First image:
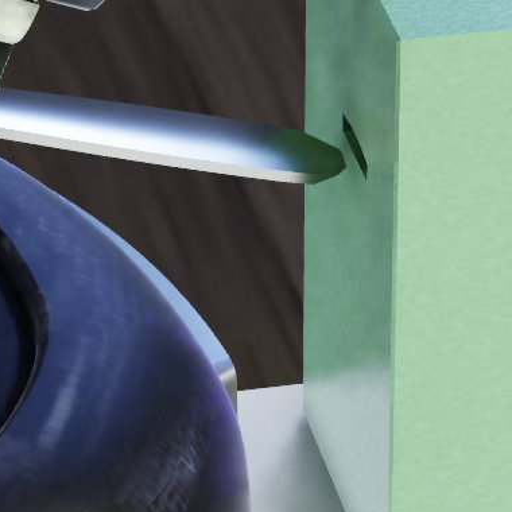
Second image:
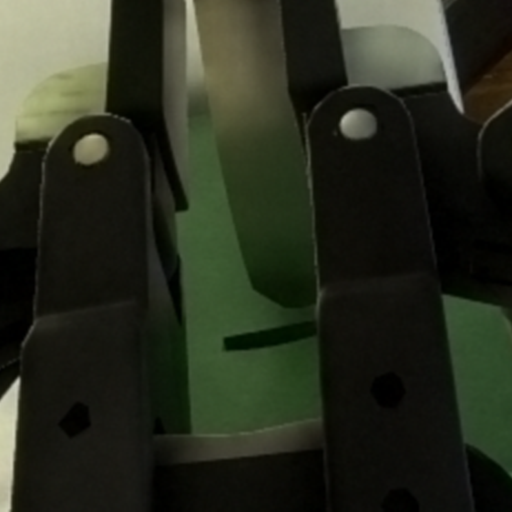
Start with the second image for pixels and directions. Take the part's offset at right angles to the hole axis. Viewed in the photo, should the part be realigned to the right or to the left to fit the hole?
Left

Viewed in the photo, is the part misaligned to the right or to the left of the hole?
Right

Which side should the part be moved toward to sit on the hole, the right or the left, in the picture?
left

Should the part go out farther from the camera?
No

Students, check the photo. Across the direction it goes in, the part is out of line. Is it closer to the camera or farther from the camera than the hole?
Farther

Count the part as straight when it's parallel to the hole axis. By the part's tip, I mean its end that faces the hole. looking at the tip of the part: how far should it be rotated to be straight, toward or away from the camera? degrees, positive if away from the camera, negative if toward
-15°

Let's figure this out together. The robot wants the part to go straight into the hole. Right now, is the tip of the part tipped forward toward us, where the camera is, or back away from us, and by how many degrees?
Back away from us, 15 degrees.
